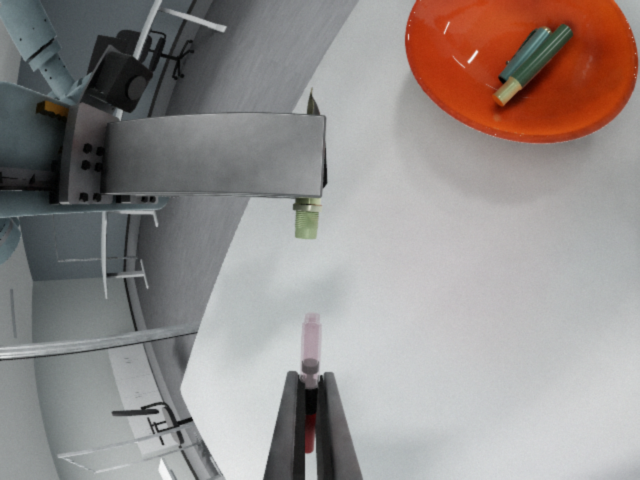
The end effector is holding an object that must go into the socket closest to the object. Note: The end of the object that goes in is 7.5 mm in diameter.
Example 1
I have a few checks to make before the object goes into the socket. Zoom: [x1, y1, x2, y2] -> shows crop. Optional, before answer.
[180, 180, 410, 410]
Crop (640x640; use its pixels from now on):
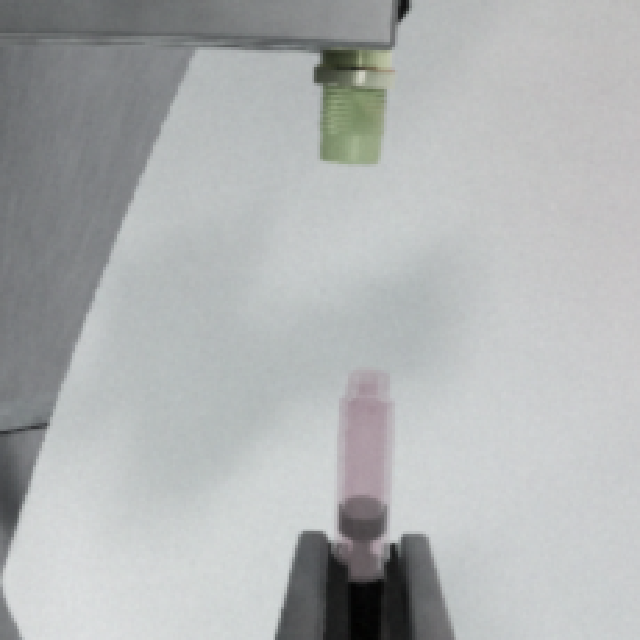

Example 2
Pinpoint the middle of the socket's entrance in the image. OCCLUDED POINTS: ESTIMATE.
(350, 161)

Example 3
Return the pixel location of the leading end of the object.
(368, 376)

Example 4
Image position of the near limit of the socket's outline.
(349, 164)

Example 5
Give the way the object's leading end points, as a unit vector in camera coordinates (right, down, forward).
[0.05, -0.99, -0.12]

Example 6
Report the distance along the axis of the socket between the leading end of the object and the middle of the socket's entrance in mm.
25 mm

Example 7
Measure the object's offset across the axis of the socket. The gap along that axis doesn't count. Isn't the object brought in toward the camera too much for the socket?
Yes

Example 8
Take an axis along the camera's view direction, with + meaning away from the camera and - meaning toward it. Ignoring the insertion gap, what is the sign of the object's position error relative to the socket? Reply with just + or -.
-

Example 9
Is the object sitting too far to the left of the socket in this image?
No

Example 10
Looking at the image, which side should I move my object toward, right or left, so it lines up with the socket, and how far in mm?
Left, 4 mm

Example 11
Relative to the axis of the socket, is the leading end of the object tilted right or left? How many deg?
1.1° left

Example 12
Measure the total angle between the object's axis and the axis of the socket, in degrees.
1.4

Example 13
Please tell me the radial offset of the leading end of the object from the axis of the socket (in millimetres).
15
